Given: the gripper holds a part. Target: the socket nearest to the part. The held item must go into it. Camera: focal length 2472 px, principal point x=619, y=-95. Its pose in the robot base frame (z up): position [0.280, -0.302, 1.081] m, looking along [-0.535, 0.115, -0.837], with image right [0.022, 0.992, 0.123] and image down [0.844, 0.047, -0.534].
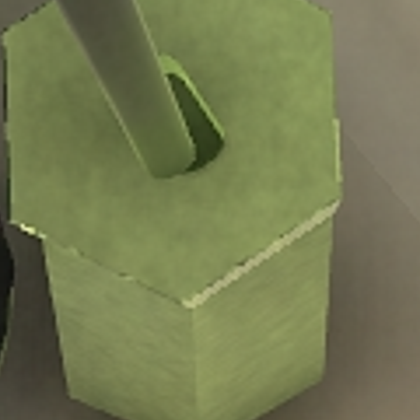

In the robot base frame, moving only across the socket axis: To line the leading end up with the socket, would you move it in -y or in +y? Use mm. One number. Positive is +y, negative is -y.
1.4
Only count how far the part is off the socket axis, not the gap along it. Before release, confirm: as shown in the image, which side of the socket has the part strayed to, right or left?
Left
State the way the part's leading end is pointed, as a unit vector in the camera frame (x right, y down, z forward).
[-0.09, 0.27, 0.96]
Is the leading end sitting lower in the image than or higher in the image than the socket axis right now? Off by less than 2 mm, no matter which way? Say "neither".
neither
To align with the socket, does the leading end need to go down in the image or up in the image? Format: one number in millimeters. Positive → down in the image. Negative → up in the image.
-1.4
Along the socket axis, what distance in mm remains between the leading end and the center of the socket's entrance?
Unclear from nearly end-on: probably 0 to 12 mm. A side view would help.
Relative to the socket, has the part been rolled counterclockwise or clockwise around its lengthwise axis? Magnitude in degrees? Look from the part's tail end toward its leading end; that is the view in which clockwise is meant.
5.4° clockwise
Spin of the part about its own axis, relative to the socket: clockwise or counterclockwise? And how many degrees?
5.4° clockwise
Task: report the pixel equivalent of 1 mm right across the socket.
12.2
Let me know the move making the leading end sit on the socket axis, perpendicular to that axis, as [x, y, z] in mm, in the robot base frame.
[-1.3, 1.4, 0.5]
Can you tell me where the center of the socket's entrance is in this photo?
x=172, y=114
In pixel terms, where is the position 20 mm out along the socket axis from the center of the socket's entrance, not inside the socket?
x=162, y=91
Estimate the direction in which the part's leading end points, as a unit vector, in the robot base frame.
[-0.28, 0.03, -0.96]
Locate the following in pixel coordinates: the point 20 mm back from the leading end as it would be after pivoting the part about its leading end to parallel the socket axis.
x=142, y=108
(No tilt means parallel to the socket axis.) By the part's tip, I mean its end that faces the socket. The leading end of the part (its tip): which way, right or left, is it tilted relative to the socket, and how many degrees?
Right, 2.5°
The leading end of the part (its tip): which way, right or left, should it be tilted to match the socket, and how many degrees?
Left, 2.5°
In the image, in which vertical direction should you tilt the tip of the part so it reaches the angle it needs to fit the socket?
Up
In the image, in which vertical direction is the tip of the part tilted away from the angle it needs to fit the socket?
Down
